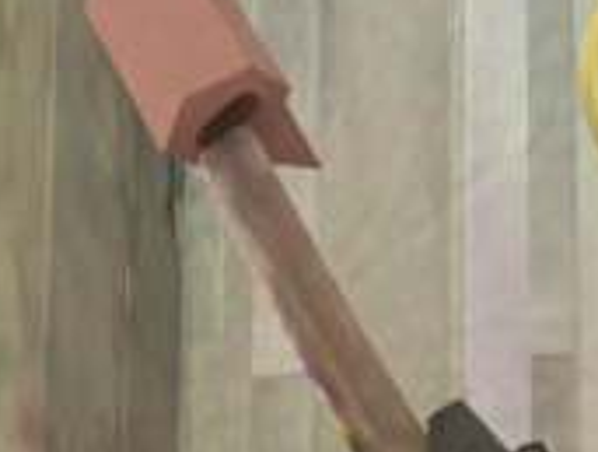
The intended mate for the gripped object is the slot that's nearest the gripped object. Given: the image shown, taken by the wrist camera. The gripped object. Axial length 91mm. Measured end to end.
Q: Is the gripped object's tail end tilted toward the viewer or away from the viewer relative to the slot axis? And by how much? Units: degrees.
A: away, 9 deg
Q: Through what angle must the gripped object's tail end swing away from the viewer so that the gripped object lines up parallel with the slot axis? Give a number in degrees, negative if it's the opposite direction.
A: -9
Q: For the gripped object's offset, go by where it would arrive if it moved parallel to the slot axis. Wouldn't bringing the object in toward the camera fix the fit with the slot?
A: Yes
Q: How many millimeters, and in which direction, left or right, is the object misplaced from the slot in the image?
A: 2.9 mm, left
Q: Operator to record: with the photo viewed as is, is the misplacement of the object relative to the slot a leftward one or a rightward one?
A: Leftward
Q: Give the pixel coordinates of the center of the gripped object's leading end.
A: (222, 143)
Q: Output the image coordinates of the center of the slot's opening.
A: (227, 121)
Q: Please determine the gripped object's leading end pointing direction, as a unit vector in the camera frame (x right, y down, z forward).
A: [-0.48, -0.85, 0.22]
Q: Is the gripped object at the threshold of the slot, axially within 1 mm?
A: yes
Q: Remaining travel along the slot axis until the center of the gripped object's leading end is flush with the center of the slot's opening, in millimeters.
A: 0.6 mm
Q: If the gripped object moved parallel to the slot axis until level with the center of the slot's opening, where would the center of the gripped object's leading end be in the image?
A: (220, 141)
